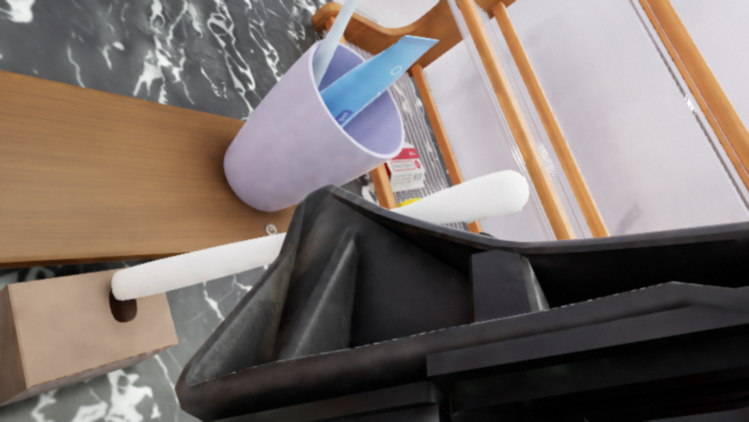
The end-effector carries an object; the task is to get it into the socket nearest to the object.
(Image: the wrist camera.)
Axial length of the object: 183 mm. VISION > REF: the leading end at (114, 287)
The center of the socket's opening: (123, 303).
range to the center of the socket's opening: 23.9 cm

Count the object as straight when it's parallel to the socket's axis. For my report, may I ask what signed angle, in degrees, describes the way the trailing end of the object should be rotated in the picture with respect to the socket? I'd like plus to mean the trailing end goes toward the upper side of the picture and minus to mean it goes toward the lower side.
+4°

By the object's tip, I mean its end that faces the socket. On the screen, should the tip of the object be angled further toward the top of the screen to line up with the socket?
No

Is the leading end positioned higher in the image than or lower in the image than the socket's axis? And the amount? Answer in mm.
higher, 5.1 mm

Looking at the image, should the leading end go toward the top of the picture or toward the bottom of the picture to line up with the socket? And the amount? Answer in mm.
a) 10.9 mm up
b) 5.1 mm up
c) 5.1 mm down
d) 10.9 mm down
c
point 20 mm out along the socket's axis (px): (142, 289)
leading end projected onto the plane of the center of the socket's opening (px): (113, 288)

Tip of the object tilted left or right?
Left

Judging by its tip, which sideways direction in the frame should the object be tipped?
Right
